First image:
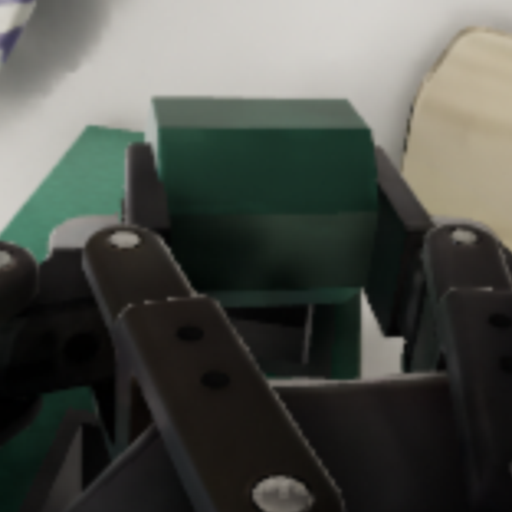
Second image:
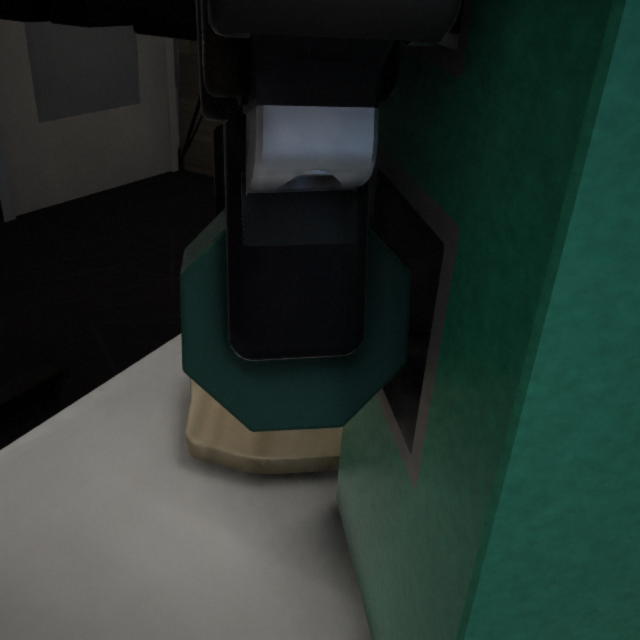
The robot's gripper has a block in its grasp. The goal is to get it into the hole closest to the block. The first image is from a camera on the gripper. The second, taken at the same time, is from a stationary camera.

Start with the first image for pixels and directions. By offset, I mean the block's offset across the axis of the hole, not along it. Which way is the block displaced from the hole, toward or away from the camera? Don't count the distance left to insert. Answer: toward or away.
away

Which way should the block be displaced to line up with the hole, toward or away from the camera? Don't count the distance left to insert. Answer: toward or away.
toward

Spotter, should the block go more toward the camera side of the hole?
Yes

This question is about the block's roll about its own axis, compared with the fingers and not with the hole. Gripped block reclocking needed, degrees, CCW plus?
-2°

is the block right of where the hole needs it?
yes

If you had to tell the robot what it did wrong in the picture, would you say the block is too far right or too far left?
I'd say it's too far right.

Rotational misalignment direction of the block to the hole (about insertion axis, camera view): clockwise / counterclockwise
counterclockwise
